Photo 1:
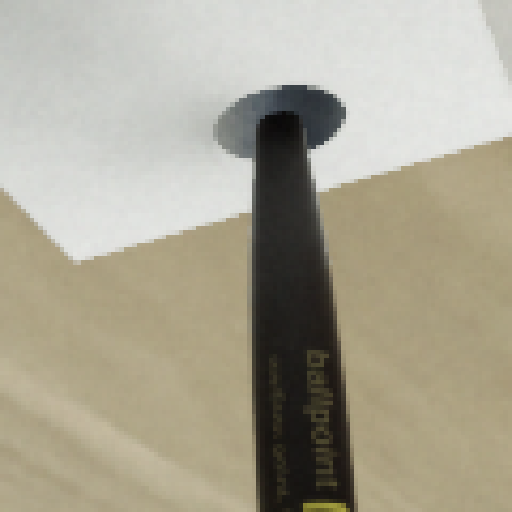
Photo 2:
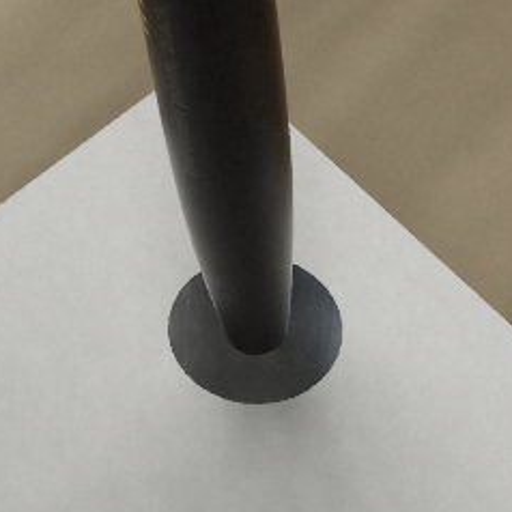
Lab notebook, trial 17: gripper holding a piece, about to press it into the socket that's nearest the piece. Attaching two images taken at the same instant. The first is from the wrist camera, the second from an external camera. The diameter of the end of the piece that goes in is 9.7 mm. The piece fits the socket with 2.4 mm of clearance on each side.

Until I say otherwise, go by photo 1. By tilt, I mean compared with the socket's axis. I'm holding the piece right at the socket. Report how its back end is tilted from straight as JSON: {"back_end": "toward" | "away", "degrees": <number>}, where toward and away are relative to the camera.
{"back_end": "toward", "degrees": 6}
